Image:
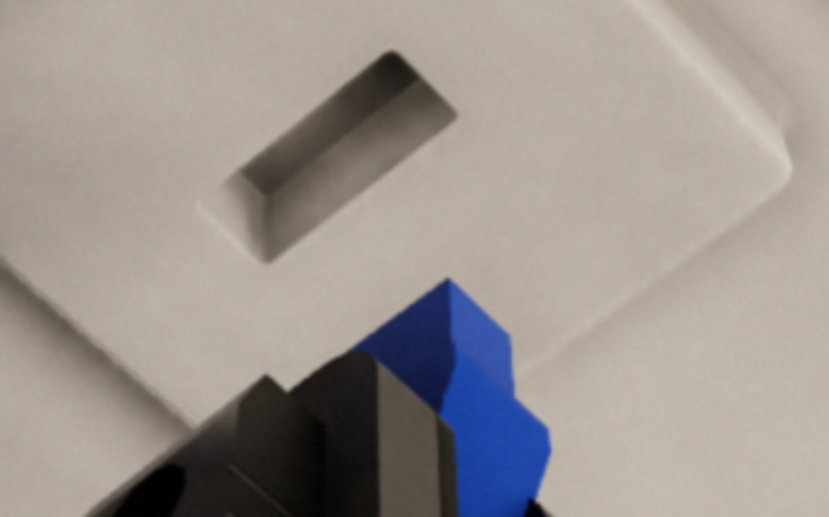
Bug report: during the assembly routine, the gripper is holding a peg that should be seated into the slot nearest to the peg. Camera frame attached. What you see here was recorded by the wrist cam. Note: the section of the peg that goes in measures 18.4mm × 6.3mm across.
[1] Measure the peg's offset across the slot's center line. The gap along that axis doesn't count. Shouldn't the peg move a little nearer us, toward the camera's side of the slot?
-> Yes
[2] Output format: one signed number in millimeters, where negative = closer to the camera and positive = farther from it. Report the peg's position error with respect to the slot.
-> 2
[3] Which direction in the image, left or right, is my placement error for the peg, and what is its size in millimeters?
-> Right, 3 mm
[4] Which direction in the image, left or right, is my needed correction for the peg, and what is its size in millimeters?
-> Left, 3 mm
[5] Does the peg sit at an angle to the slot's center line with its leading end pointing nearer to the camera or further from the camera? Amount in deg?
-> nearer, 1°
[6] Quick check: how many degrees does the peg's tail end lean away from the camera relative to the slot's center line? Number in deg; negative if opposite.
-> 1
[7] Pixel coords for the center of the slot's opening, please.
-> (326, 160)
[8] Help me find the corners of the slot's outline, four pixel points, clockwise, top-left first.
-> (195, 204), (391, 48), (460, 116), (264, 267)
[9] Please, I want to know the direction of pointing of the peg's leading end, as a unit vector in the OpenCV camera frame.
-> [0.01, -0.58, 0.81]
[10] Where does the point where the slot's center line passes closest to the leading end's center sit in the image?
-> (325, 358)
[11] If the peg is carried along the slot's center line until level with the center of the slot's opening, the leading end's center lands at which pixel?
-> (369, 183)
